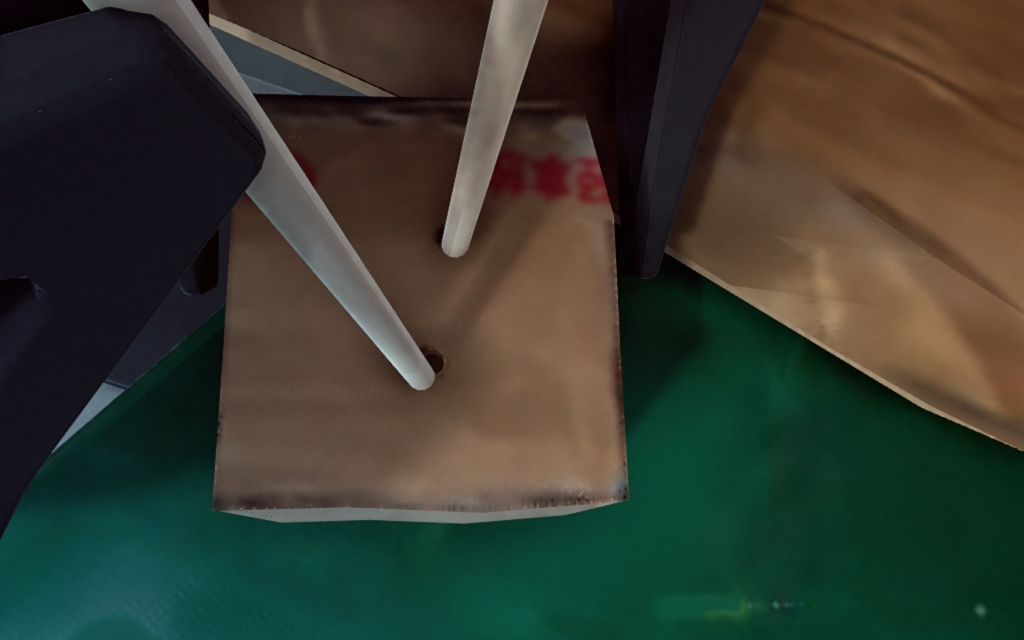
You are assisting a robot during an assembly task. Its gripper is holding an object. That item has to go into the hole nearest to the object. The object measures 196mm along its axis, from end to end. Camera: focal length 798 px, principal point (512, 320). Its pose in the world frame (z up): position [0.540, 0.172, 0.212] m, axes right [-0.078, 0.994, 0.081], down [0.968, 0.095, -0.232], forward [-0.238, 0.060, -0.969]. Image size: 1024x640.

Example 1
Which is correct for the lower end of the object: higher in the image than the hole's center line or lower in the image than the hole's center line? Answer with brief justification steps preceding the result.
Leading end at (422, 377), hole at (431, 362)
Gap along the axis ≈ 0.8 mm
Pushed straight in, it lands at (422, 378)
Its miss has a component of 16.5 px down in the image
Scale that way ≈ 5.56 px/mm
Offset = 16.5 / 5.56 = 3.0 mm
Final answer: lower
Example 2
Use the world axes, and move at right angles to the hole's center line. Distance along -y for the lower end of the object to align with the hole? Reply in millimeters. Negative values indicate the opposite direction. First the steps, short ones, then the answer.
Move right ≈ 1.6 mm, along [-0.08, 1.00, 0.00]
Move down in the image ≈ -3.0 mm, along [1.00, 0.08, 0.00]
y: 1.6 × 1.0 + -3.0 × 0.08 = 1.4 mm
Final answer: -1.4
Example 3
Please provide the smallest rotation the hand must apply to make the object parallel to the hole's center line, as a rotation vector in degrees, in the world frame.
[-7, 1, 0]
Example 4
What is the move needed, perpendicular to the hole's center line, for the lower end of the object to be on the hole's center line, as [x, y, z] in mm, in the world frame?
[-3.1, 1.4, 0.0]
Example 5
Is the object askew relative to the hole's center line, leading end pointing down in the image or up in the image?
down
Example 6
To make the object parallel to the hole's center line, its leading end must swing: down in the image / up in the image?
up
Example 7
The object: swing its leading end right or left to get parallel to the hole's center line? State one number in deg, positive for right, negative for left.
-7
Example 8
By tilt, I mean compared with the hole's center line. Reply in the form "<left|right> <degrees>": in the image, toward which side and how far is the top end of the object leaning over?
left 7
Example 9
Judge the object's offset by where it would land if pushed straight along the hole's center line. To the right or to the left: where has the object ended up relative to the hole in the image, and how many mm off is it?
To the left, 1.6 mm
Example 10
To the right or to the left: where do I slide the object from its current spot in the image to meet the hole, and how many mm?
To the right, 1.6 mm
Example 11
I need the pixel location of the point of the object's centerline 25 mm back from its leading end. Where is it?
(396, 344)
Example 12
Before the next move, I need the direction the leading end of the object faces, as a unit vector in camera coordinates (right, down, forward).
[0.04, 0.27, 0.96]
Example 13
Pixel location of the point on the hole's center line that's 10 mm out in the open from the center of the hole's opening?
(430, 351)
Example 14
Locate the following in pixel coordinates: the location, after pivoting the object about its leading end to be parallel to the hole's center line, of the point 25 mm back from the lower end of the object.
(417, 349)
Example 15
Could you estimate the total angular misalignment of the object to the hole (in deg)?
7
